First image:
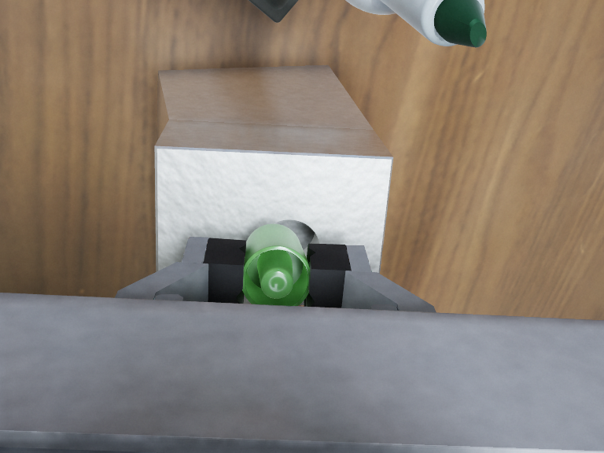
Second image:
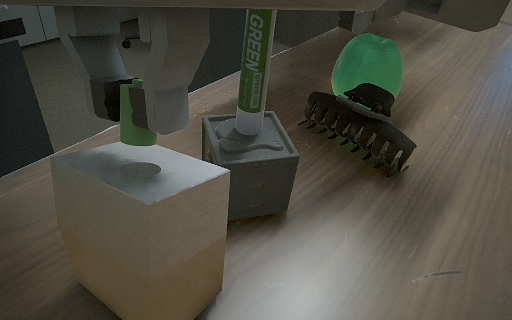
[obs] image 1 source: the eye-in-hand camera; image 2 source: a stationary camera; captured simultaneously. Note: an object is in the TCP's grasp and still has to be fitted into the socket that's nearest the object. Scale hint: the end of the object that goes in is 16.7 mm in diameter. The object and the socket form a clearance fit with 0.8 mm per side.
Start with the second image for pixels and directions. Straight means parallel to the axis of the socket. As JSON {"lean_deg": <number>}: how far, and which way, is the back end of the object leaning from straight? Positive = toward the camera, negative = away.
{"lean_deg": -3}
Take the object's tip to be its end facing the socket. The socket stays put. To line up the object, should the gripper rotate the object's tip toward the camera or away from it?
Rotate the tip 3° away from the camera.
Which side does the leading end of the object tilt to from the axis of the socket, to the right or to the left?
Left
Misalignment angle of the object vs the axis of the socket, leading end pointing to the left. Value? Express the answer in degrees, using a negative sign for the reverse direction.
+5
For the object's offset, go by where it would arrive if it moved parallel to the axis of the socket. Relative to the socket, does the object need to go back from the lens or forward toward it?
Forward toward the lens, 6.4 mm.
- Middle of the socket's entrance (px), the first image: (288, 249)
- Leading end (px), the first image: (273, 250)
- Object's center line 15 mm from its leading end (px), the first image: (275, 268)
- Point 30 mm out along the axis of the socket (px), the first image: (294, 295)
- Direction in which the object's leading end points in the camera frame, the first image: [-0.08, -0.26, 0.96]
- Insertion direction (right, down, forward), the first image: [-0.07, -0.36, 0.93]
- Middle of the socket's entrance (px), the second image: (139, 169)
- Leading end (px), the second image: (138, 141)
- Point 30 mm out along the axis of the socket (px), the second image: (137, 101)
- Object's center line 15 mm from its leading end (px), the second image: (140, 108)
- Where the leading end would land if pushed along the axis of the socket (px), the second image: (139, 164)
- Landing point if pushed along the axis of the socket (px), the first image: (272, 236)
